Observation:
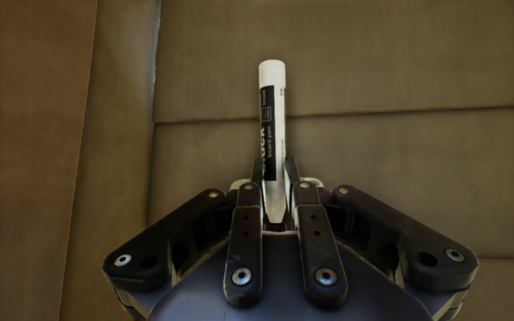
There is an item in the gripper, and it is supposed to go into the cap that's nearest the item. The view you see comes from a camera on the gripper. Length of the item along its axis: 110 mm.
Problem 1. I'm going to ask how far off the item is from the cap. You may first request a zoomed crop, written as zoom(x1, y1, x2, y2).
zoom(220, 150, 320, 250)
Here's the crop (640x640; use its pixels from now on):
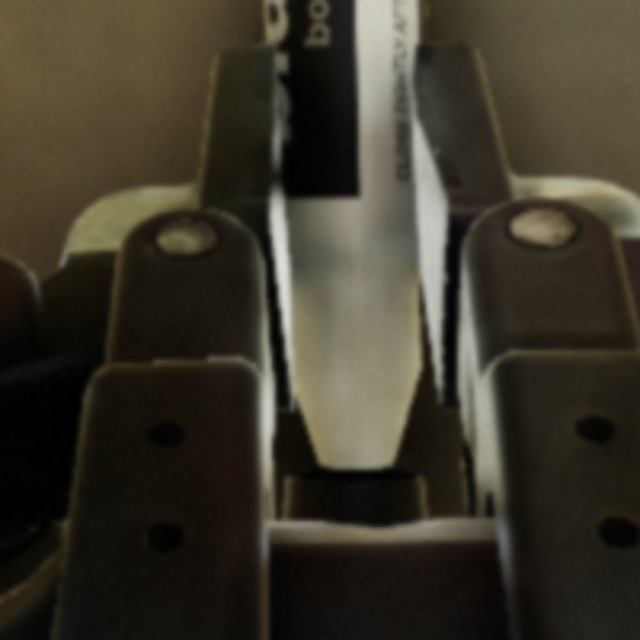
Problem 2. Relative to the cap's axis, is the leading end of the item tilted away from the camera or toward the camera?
away
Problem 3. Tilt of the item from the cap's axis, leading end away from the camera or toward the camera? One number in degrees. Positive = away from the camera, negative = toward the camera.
7.7
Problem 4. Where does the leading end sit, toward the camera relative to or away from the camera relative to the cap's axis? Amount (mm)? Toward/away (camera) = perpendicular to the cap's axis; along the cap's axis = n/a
Hard to tell from this view: probably between 7 mm toward and 11 mm away. A closer look or another angle would help.
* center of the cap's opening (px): [354, 478]
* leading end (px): [356, 461]
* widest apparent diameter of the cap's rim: 131 px
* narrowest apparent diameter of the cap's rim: 11 px
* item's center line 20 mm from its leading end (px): [351, 274]
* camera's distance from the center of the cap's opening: 17.3 cm
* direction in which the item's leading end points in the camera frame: [0.02, 1.00, -0.05]
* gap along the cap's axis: 2 mm
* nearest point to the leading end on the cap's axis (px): [354, 460]
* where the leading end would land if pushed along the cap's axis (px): [356, 479]
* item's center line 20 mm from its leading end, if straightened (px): [352, 273]
